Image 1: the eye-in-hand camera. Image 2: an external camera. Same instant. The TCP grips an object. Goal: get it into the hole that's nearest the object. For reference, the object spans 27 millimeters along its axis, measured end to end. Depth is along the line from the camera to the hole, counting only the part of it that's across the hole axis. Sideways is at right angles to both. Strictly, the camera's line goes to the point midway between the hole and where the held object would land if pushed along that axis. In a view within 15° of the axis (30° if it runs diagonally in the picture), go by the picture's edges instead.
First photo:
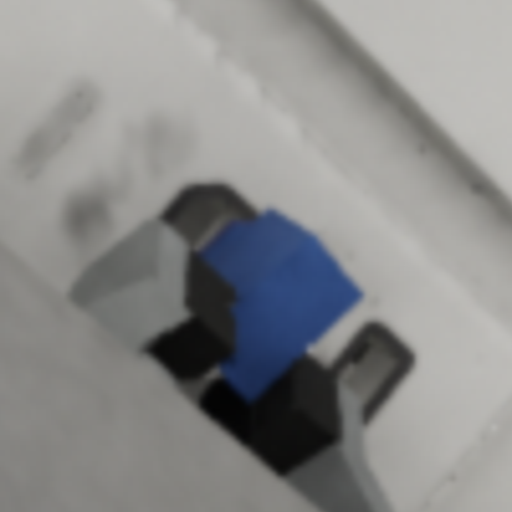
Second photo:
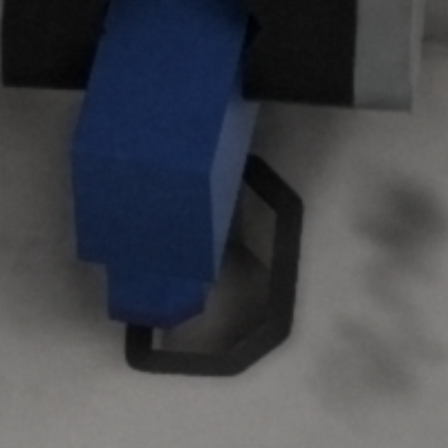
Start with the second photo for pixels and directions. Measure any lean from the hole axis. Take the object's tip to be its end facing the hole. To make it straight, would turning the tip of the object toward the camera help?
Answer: No
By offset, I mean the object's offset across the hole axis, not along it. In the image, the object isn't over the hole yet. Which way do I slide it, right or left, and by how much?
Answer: Right, 3.5 mm
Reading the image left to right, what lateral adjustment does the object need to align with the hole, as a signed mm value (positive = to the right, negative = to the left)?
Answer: +3.5 mm
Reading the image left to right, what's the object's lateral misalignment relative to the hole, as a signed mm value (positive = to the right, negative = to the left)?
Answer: -3.5 mm
